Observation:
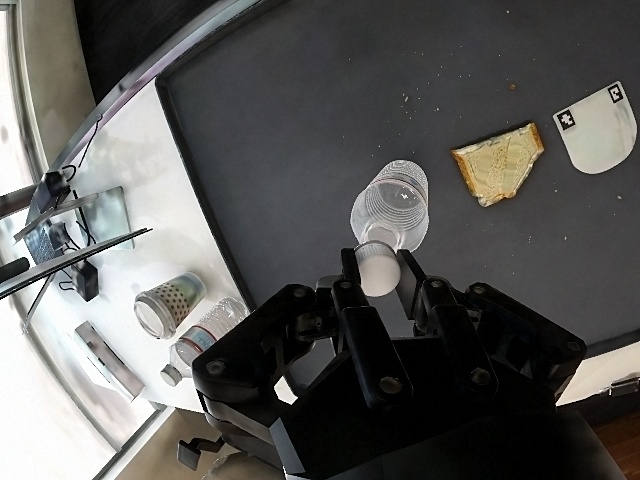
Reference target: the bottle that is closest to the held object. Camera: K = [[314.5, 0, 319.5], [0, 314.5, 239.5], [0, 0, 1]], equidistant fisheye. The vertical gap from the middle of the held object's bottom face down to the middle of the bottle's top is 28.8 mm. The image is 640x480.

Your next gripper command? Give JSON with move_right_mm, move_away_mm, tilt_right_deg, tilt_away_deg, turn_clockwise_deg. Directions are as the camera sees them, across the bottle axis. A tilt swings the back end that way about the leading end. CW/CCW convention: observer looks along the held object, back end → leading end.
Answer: {"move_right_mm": 0.1, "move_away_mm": -0.2, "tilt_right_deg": -18, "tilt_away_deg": 5, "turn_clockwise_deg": 0}

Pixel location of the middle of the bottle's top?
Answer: (380, 242)

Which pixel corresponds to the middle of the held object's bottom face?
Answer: (372, 262)

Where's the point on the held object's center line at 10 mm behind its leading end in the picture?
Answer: (375, 270)

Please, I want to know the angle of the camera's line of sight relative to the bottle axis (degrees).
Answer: 24

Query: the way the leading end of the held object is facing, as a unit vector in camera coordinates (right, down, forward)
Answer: [0.00, -0.38, 0.92]

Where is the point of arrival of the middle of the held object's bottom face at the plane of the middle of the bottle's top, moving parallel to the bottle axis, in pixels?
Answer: (380, 243)
